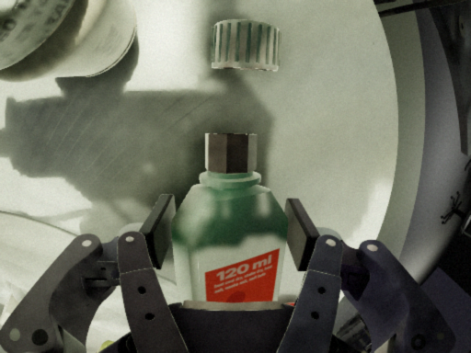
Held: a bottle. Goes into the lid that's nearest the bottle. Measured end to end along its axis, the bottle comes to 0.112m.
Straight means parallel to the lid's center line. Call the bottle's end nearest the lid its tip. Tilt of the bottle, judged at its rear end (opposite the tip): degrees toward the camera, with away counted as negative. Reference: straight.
14°
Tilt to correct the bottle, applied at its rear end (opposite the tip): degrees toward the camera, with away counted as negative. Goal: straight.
-14°
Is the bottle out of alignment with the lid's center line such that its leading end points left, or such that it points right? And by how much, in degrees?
Left, 1°
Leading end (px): [230, 133]
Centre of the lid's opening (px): [244, 68]
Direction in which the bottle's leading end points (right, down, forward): [0.03, -0.98, -0.20]
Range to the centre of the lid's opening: 10.5 cm
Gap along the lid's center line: 31.1 mm
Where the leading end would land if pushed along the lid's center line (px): [233, 67]
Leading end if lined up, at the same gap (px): [241, 132]
